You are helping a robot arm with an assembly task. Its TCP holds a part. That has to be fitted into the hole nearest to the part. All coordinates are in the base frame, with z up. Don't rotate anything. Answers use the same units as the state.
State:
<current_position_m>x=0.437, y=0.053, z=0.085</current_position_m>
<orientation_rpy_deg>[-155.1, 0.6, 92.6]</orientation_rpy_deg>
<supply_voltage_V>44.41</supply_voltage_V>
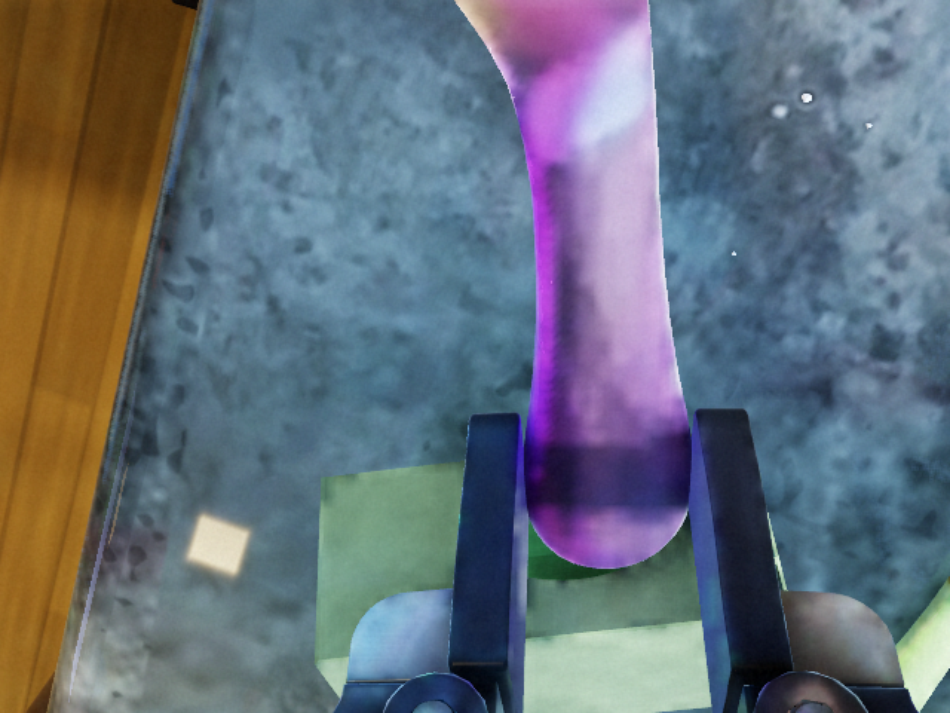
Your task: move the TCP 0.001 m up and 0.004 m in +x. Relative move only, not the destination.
x=0.004, y=0.000, z=0.001
